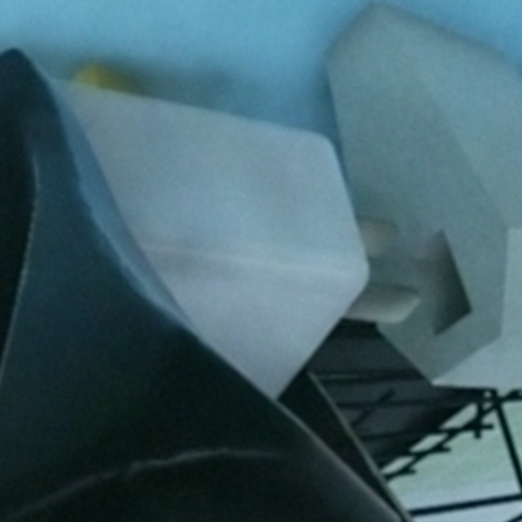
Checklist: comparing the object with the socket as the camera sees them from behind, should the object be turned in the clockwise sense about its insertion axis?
Yes
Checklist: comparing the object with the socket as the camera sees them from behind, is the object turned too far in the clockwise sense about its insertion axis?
No
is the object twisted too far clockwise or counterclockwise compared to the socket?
counterclockwise
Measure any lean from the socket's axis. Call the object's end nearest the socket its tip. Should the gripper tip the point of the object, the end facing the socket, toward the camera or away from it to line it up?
Away from it
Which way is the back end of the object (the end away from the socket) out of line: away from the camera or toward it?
Away from the camera
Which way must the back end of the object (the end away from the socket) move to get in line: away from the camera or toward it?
Toward it
